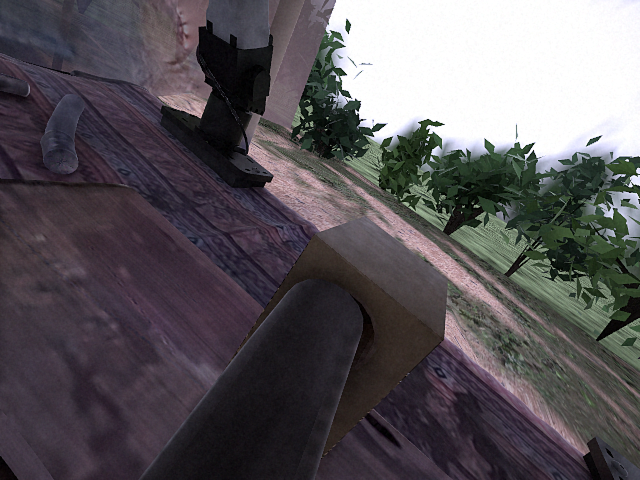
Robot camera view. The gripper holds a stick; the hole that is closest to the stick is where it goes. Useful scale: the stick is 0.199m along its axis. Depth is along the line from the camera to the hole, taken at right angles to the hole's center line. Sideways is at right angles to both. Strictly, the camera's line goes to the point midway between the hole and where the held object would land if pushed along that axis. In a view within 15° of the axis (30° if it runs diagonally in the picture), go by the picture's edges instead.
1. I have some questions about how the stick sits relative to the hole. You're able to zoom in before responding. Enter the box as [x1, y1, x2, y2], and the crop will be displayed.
[100, 140, 440, 480]
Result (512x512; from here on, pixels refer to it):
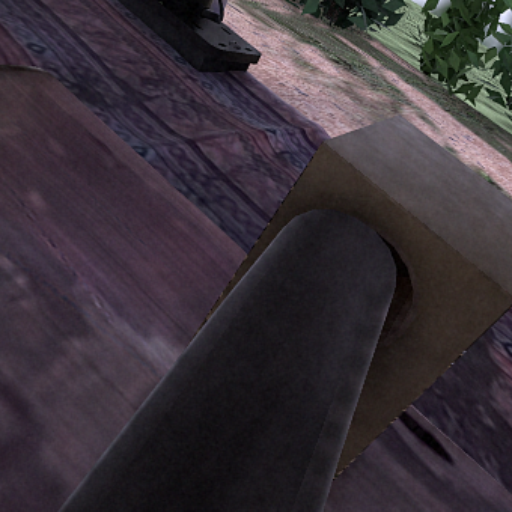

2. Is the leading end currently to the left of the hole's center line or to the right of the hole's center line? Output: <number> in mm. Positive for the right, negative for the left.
-4.4

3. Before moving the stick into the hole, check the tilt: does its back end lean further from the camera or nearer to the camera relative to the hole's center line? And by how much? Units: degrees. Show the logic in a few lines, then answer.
Leading end at (334, 264)
30 mm back along its center line: (260, 403)
If it were straight, that would be at (240, 357)
The difference has a component of 20.3 px further from the camera
At about 5.91 px/mm, that's 20.3 / 5.91 = 3.4 mm
Its back end leans asin(3.4 / 30) = 7° that way, so its leading end points nearer to the camera
Final answer: further, 7 degrees

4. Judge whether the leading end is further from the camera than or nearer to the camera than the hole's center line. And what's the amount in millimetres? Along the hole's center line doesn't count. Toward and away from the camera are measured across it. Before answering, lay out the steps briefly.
Leading end at (334, 264), hole at (349, 283)
Gap along the axis ≈ 5.2 mm
Pushed straight in, it lands at (344, 254)
Its miss has a component of 16.7 px nearer to the camera
Scale that way ≈ 4.44 px/mm
Offset = 16.7 / 4.44 = 3.8 mm
Final answer: nearer, 3.8 mm

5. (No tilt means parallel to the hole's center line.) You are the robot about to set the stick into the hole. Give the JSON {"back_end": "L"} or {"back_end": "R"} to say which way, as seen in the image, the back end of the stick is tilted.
{"back_end": "R"}
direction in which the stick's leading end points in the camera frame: [0.31, -0.37, 0.88]
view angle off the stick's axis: 40 degrees
